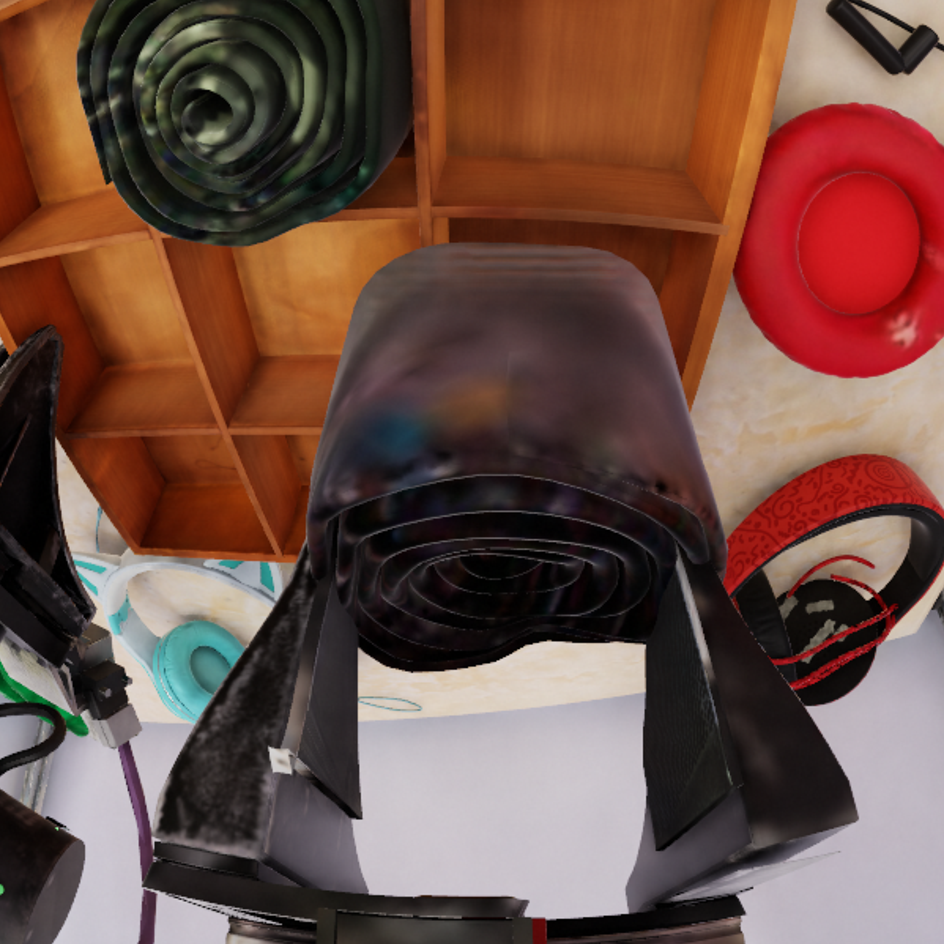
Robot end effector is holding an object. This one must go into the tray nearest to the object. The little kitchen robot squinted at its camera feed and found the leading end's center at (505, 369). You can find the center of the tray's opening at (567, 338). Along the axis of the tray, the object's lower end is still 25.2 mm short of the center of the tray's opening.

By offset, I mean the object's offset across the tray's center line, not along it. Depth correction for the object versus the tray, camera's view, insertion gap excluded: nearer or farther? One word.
farther
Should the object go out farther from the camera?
Yes
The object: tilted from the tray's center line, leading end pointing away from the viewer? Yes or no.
No
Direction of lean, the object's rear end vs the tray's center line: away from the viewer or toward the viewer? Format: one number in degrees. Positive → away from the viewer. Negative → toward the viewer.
+5
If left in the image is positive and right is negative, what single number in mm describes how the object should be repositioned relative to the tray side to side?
-19 mm
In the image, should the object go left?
No
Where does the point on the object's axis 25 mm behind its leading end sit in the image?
(505, 439)
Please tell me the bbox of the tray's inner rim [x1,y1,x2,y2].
[431, 217, 720, 433]
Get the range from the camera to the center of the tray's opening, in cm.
19.2 cm
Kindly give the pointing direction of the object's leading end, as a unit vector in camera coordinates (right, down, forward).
[-0.03, -0.82, 0.57]
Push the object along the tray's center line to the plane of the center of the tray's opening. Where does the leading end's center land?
(505, 318)
